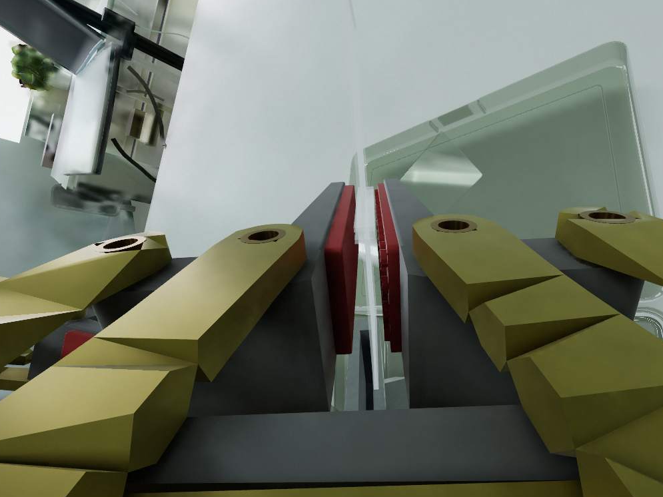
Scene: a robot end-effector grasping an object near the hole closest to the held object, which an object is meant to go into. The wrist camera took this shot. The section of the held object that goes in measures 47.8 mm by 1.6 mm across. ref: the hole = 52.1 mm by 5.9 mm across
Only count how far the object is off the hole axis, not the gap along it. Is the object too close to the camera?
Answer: Yes.

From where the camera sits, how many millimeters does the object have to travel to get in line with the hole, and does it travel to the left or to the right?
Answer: 5 mm, to the left

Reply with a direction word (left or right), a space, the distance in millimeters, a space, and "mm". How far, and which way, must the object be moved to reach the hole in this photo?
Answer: left 5 mm

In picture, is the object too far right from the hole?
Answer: Yes
